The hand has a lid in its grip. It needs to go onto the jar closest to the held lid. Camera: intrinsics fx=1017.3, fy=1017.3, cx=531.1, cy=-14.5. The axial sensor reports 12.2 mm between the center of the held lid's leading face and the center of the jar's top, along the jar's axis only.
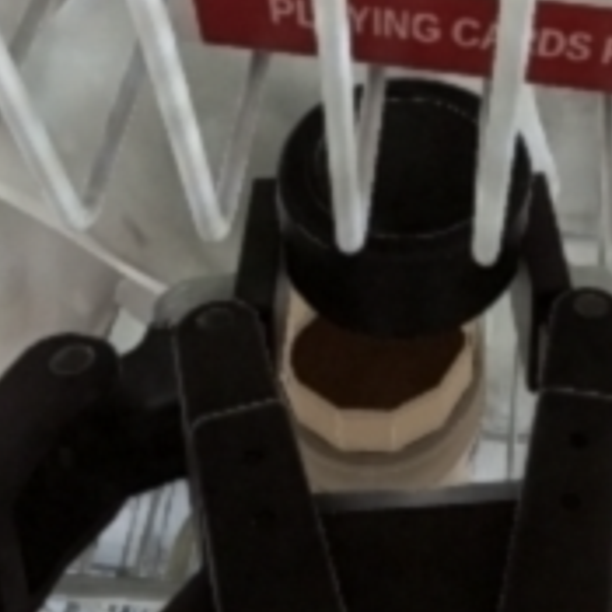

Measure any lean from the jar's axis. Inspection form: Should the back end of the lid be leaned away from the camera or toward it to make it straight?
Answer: The back end should be leaned 10.7° toward the camera.
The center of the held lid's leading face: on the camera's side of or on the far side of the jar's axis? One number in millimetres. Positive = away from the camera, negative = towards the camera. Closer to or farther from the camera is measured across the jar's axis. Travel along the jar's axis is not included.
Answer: +9.5
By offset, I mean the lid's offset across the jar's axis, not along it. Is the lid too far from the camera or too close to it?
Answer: Too far from the camera, by 9.5 mm.
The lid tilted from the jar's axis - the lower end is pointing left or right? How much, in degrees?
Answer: 1.2° left
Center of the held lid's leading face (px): (404, 236)
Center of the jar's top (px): (376, 316)
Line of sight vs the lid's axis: 39.6°
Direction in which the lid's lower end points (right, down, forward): [-0.09, 0.80, 0.59]
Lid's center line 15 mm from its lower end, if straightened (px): (404, 193)
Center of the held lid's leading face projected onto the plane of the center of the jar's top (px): (404, 267)
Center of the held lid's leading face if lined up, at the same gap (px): (375, 286)
